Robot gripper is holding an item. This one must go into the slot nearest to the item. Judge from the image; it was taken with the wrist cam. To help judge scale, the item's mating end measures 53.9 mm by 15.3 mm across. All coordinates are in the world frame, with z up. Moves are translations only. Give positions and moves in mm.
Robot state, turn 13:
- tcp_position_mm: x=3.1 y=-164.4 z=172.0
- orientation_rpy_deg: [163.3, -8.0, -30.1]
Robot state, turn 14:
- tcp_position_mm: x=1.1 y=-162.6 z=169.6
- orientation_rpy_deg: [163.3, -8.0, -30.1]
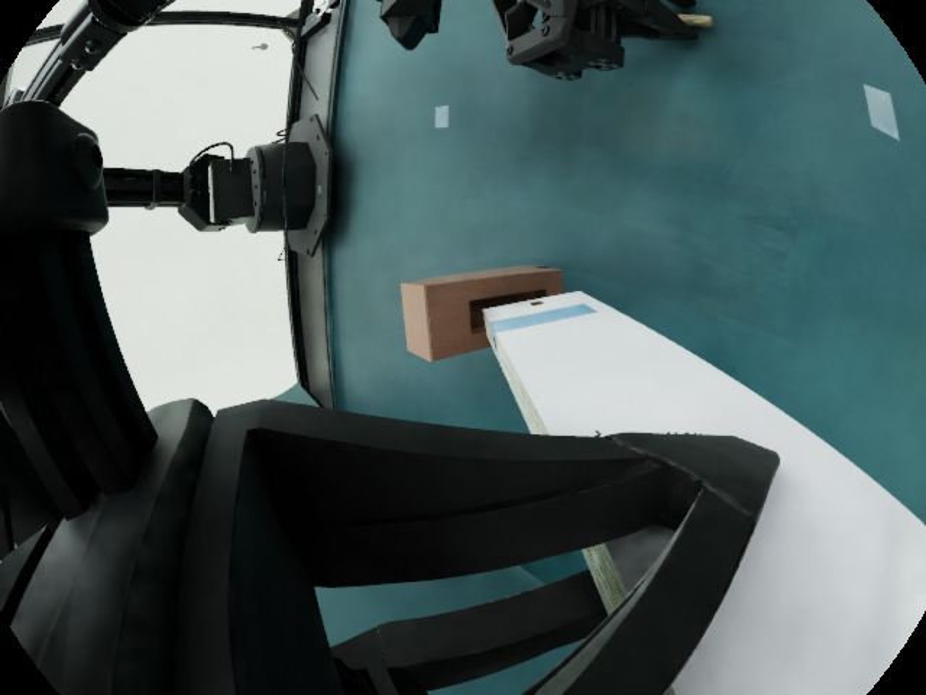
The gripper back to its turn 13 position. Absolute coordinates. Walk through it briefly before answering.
Now at x=1.1 y=-162.6 z=169.6
Move by x=2.0 y=-1.8 z=2.4
x: 1.1 + 2.0 = 3.1
y: -162.6 - 1.8 = -164.4
z: 169.6 + 2.4 = 172.0
So: x=3.1 y=-164.4 z=172.0
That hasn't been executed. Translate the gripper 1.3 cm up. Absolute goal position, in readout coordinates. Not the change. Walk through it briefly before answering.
Now at x=1.1 y=-162.6 z=169.6
Move by x=0.0 y=0.0 z=13.0
x: 1.1 + 0.0 = 1.1
y: -162.6 + 0.0 = -162.6
z: 169.6 + 13.0 = 182.6
So: x=1.1 y=-162.6 z=182.6
